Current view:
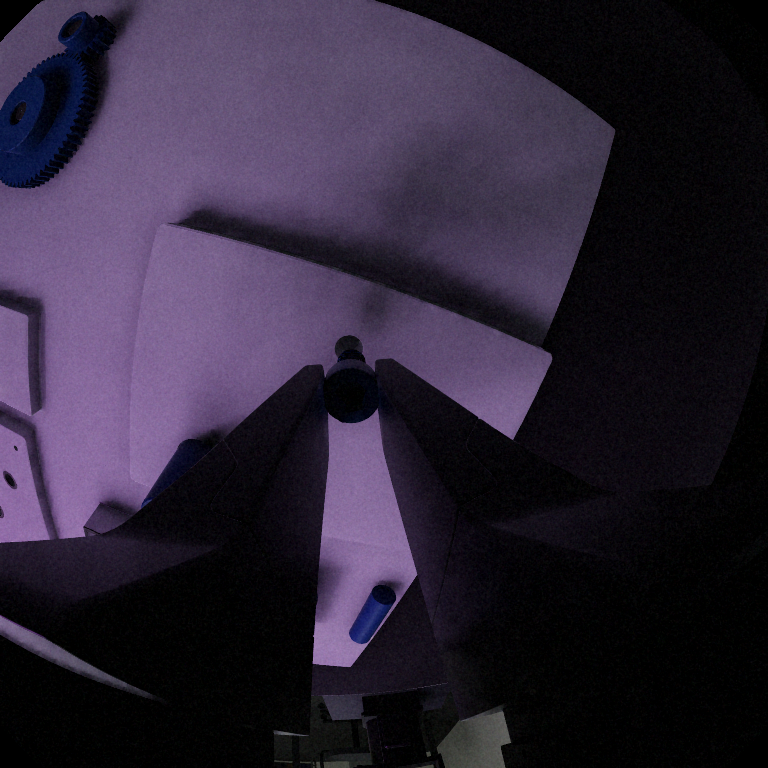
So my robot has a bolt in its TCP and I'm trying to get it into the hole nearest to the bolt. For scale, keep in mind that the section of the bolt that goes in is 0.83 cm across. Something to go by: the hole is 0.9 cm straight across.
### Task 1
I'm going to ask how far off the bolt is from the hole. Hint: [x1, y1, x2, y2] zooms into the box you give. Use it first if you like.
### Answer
[300, 320, 420, 440]
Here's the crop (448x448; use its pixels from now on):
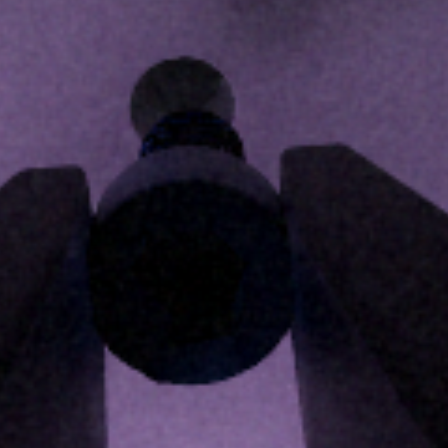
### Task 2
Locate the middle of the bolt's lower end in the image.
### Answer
[192, 159]
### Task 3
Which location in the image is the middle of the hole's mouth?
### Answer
[182, 108]
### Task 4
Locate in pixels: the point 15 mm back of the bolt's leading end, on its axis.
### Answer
[189, 215]
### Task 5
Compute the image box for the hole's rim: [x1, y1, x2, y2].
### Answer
[131, 57, 233, 157]
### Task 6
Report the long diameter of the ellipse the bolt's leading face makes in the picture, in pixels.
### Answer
106 px
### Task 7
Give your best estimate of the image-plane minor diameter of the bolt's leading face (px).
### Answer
102 px
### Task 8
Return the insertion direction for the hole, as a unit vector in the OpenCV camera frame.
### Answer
[-0.13, -0.36, 0.92]
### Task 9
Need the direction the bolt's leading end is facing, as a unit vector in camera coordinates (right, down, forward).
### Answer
[-0.07, -0.31, 0.95]
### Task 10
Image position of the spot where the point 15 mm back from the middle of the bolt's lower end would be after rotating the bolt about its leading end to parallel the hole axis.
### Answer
[203, 226]
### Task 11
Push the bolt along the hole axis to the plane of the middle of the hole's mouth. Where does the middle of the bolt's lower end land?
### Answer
[185, 114]
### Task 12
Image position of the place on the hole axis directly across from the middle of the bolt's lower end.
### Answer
[189, 151]
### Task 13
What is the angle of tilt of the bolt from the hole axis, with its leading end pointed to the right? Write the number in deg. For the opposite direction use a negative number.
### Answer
3
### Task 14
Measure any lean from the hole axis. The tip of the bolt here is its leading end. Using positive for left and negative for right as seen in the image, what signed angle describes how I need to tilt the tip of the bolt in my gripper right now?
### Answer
3°
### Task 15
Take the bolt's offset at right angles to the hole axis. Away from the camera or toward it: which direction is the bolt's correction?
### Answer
Toward the camera.
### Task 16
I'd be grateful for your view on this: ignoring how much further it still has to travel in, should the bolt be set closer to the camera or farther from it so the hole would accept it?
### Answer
closer
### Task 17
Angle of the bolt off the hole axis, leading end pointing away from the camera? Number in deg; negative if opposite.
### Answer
3
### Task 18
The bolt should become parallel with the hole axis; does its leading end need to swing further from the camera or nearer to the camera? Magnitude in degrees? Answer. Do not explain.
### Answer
nearer, 3 deg
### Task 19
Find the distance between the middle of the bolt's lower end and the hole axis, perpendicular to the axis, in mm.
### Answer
0.6 mm
